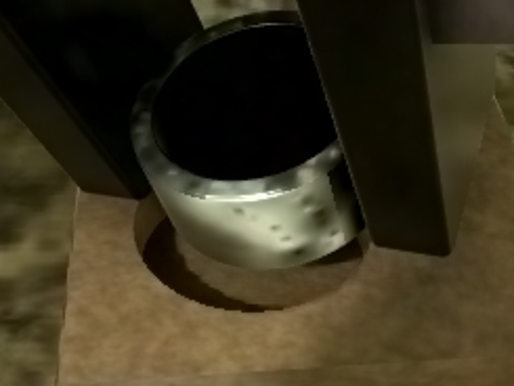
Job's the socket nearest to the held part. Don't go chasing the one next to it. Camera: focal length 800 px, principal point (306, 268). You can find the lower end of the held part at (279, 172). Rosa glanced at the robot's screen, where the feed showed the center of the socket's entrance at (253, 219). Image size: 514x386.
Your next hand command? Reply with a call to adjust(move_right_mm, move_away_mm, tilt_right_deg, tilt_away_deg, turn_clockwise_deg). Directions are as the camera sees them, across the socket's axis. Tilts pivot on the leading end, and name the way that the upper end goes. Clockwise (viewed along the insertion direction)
adjust(-2.6, -2.2, 14, 8, 0)
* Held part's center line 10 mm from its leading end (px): (256, 102)
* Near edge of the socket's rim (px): (250, 312)
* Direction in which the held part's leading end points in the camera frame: [0.19, 0.55, 0.82]
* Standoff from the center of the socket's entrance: 4.6 mm
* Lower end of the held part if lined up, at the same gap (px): (253, 186)
